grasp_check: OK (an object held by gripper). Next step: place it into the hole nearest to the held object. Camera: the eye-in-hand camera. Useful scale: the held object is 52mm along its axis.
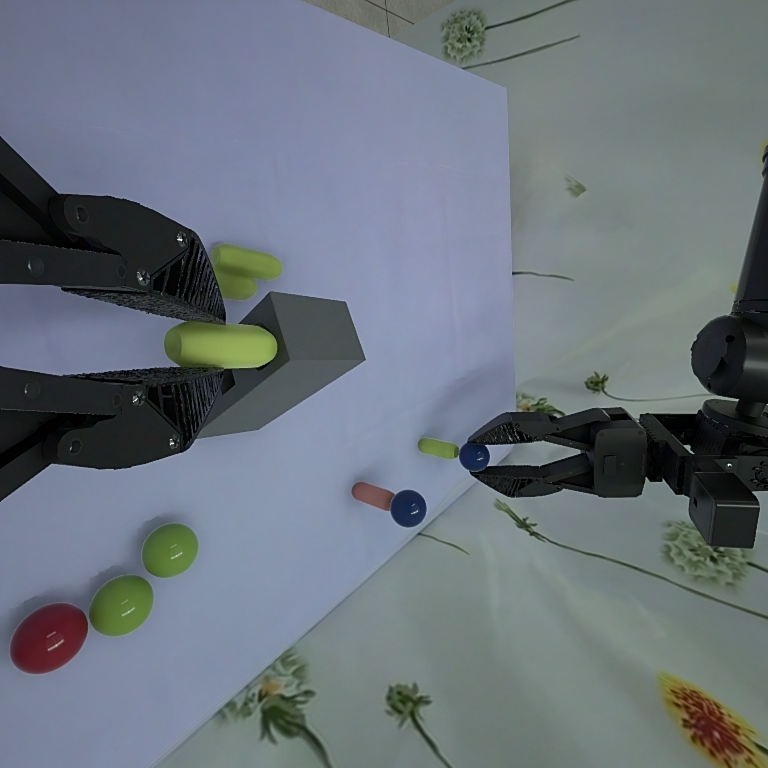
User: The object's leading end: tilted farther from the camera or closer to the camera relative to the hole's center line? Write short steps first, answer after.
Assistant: If it were straight, the object would be seen about 56° from end-on
It's seen about 47° from end-on
Its back end leans 56 - 47 = 9° closer to the camera, so its leading end points farther from the camera
Final answer: Farther
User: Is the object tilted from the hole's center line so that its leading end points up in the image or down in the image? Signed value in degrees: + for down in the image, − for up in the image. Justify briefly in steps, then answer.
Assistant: Leading end at (268, 347)
50 mm back along its center line: (177, 344)
If it were straight, that would be at (167, 344)
The difference has a component of 0.4 px up in the image
At about 2.38 px/mm, that's 0.4 / 2.38 = 0.2 mm
Its back end leans asin(0.2 / 50) = 0° that way
Final answer: 0
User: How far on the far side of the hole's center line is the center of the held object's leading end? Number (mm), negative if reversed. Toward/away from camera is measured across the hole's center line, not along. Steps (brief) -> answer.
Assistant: Leading end at (268, 347), hole at (259, 346)
Gap along the axis ≈ 1.0 mm
Pushed straight in, it lands at (270, 347)
Its miss has a component of 10.8 px closer to the camera
Scale that way ≈ 1.09 px/mm
Offset = 10.8 / 1.09 = 9.9 mm
Final answer: -9.9
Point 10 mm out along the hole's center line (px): (242, 346)
